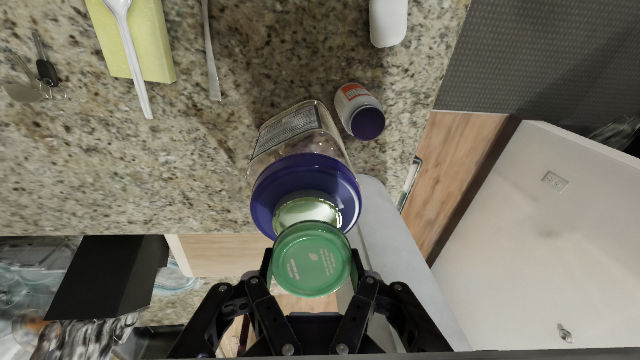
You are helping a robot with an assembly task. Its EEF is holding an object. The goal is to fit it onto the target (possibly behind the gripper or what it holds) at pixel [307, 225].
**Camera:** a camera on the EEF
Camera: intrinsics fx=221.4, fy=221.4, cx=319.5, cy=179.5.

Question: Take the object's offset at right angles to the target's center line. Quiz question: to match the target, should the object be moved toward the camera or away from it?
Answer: Toward it
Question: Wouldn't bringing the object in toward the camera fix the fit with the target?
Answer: Yes
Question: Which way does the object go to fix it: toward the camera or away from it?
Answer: Toward the camera, 12.2 mm.
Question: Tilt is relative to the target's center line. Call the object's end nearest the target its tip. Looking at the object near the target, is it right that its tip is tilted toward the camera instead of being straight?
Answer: No
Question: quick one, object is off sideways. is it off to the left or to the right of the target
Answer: to the right
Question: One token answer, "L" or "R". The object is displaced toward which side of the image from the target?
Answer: R
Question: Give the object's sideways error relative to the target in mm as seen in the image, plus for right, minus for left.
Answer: +2.2 mm
